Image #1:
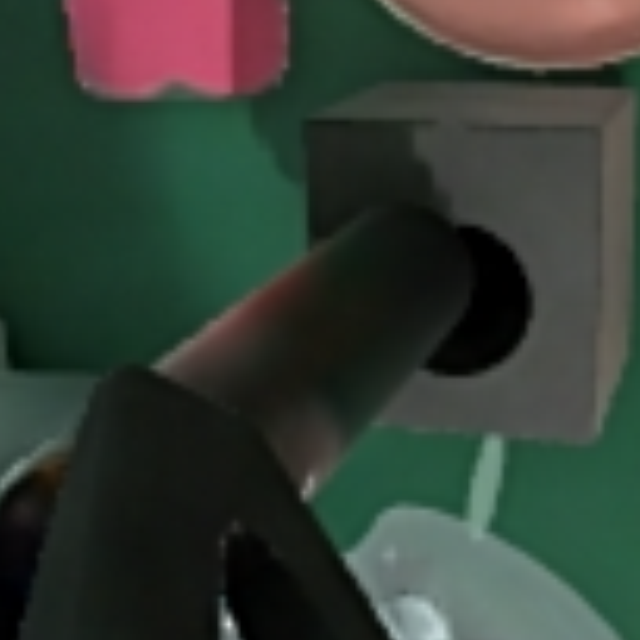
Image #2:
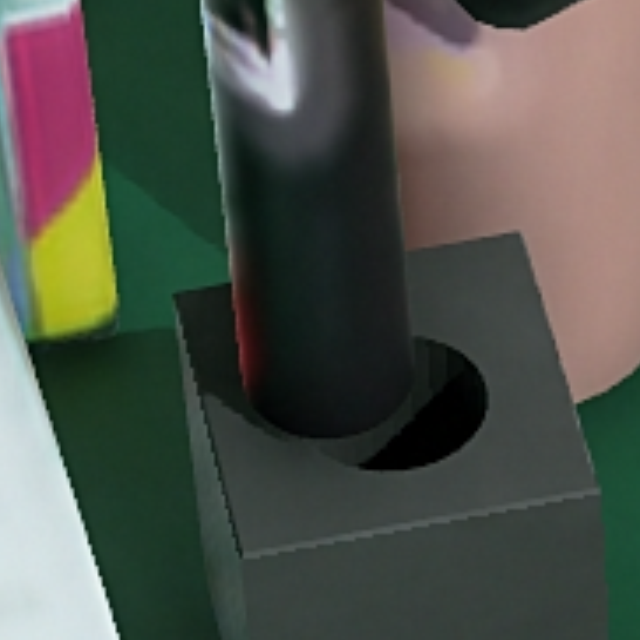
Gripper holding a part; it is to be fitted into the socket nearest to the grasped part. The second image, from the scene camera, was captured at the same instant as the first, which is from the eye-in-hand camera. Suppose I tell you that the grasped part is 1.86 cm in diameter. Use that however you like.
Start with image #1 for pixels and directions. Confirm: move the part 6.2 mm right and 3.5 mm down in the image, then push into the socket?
Yes. It's already straight, so go ahead.
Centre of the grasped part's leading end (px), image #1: x=405, y=271
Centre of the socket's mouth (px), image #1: x=453, y=300
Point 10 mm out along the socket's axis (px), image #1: x=436, y=319
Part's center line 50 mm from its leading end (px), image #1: x=290, y=380
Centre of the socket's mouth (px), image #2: x=392, y=402
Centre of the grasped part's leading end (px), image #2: x=329, y=381
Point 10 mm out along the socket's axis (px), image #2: x=386, y=336
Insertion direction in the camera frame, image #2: [0.02, 0.69, 0.72]
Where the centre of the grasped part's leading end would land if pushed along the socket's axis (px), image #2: x=330, y=388
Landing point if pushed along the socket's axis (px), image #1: x=407, y=269
